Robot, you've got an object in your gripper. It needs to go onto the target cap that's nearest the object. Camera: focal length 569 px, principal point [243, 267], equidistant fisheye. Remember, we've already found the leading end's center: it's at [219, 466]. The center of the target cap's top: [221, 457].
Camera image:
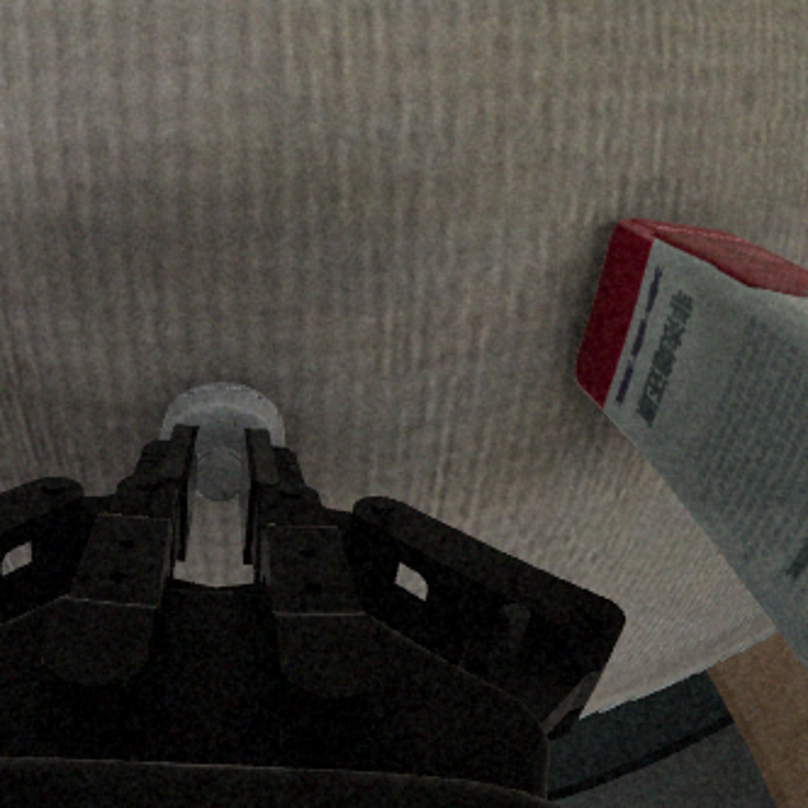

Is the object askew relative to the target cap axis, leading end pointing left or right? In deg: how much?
0°

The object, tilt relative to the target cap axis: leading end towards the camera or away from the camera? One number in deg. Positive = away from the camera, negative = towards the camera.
8

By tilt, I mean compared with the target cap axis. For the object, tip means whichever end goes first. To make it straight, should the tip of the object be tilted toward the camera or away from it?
The tip should be tilted 8° toward the camera.

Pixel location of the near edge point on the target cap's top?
[225, 405]

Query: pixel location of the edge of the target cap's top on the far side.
[217, 502]

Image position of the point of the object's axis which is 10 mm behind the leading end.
[218, 484]

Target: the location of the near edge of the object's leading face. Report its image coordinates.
[221, 445]

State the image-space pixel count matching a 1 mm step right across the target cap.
3.4

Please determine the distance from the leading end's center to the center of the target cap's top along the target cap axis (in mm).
4

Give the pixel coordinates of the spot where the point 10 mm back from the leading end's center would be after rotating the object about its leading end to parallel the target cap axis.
[218, 488]

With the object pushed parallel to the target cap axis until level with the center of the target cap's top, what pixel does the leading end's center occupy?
[220, 457]

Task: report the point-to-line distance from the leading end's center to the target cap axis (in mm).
0
